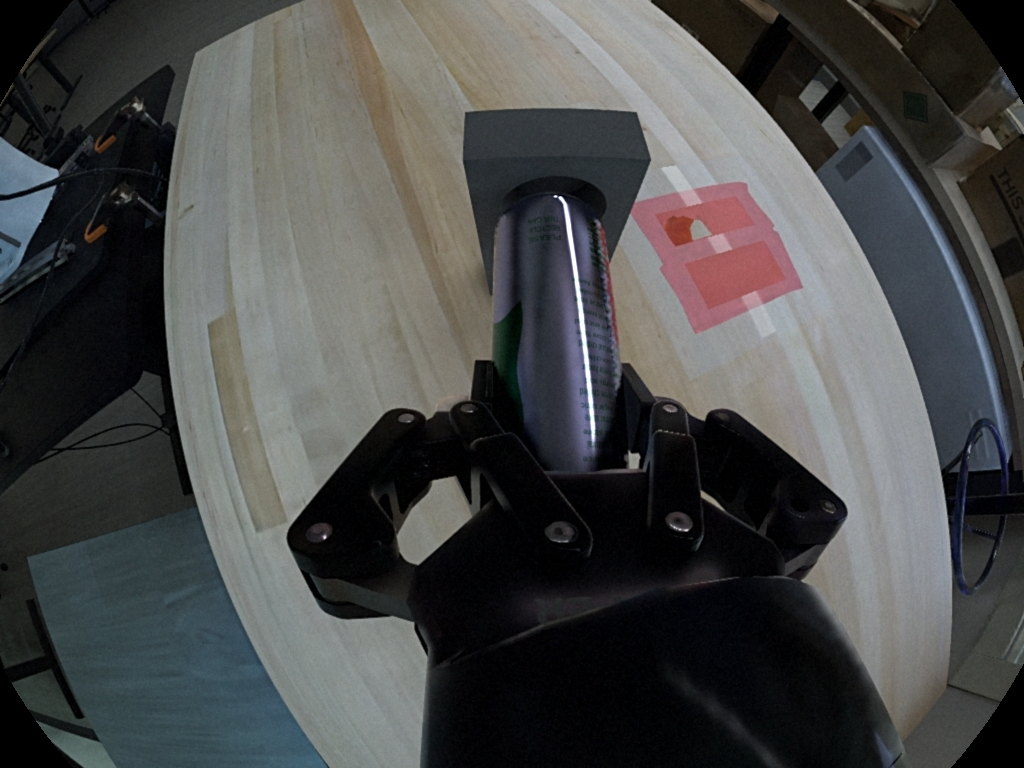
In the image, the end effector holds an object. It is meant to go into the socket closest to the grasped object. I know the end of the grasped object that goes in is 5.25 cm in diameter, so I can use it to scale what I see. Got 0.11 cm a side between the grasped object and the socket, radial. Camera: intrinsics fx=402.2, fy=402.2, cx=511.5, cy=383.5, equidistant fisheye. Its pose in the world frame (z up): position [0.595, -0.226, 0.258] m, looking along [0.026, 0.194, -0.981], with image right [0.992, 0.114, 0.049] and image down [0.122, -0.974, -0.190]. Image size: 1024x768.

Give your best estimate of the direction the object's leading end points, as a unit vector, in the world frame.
[-0.10, 0.98, -0.14]

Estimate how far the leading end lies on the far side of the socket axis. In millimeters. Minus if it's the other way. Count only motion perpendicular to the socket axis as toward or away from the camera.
-3.7

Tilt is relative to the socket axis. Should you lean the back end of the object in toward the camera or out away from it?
away

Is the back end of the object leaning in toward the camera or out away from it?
toward

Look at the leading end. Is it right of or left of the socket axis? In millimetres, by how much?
Left, 3.2 mm

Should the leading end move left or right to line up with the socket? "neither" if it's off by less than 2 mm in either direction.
Right

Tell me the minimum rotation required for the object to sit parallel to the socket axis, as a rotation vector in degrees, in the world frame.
[8, 1, 2]

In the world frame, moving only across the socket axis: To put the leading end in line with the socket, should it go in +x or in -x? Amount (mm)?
+x, 3.8 mm

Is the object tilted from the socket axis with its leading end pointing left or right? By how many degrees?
Right, 1°
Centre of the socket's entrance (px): (553, 209)
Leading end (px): (548, 222)
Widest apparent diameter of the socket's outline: 107 px
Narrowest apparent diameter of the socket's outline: 60 px
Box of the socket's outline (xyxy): [500, 176, 606, 236]
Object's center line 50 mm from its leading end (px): (553, 309)
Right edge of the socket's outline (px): (606, 206)
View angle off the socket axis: 55°
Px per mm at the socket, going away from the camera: 1.1
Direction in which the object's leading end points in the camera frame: [0.00, -0.94, 0.33]
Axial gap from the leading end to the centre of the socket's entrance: 10.5 mm
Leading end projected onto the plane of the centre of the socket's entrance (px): (547, 205)
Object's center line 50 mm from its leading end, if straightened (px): (555, 316)
